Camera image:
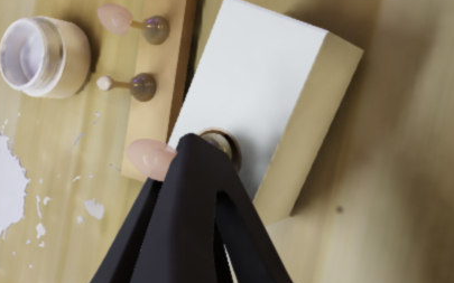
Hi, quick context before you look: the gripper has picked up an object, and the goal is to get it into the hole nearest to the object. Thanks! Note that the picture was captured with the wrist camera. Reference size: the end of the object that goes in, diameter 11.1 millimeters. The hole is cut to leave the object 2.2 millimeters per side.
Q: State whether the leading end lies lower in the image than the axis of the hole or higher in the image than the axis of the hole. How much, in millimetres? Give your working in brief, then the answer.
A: Leading end at (214, 154), hole at (213, 157)
Gap along the axis ≈ 6.4 mm
Pushed straight in, it lands at (225, 153)
Its miss has a component of 2.8 px up in the image
Scale that way ≈ 3.63 px/mm
Offset = 2.8 / 3.63 = 0.8 mm
So: 0.8 mm higher
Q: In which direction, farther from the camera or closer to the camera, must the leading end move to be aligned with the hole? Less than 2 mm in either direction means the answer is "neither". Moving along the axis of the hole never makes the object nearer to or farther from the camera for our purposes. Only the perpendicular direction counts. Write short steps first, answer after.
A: Leading end at (214, 154), hole at (213, 157)
Gap along the axis ≈ 6.4 mm
Pushed straight in, it lands at (225, 153)
Its miss has a component of 12.4 px closer to the camera
Scale that way ≈ 3.17 px/mm
Offset = 12.4 / 3.17 = 3.9 mm
So: Farther
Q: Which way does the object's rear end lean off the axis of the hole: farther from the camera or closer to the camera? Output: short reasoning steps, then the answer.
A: Leading end at (214, 154)
20 mm back along its center line: (166, 159)
If it were straight, that would be at (171, 159)
The difference has a component of 4.9 px farther from the camera
At about 3.57 px/mm, that's 4.9 / 3.57 = 1.4 mm
Its rear end leans asin(1.4 / 20) = 4° that way, so its leading end points closer to the camera
So: Farther
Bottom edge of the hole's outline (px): (217, 185)
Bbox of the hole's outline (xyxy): [190, 129, 238, 185]
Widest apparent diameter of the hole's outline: 56 px
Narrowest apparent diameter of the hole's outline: 48 px
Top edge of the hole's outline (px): (210, 129)
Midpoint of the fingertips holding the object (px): (192, 153)
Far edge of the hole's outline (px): (190, 160)
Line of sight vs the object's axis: 34 degrees
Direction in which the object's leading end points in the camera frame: [0.60, 0.02, 0.80]
